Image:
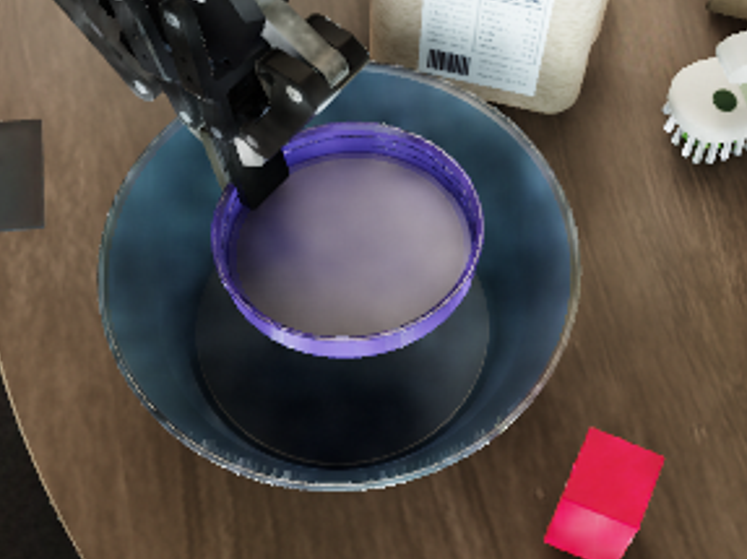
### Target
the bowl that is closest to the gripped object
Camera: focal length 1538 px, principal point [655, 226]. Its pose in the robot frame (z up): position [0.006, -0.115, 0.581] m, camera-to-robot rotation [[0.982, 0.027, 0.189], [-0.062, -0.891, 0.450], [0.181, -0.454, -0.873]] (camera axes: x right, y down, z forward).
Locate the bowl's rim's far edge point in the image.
[347, 68]
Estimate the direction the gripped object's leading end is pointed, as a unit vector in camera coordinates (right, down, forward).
[-0.10, 0.56, 0.82]
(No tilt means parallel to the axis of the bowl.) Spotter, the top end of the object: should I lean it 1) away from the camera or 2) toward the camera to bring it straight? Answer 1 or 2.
2
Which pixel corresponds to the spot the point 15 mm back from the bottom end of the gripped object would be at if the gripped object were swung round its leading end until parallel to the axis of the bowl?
[352, 231]
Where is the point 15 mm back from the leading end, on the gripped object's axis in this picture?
[349, 227]
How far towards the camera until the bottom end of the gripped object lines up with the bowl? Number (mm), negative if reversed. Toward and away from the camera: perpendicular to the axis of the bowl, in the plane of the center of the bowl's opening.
0
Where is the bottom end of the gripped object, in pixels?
[351, 250]
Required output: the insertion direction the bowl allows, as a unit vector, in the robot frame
[0.00, 0.00, -1.00]
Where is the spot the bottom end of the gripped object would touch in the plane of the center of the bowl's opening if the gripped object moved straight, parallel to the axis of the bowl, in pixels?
[351, 261]
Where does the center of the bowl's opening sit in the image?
[344, 261]
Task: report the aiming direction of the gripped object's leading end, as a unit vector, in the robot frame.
[0.07, -0.13, -0.99]
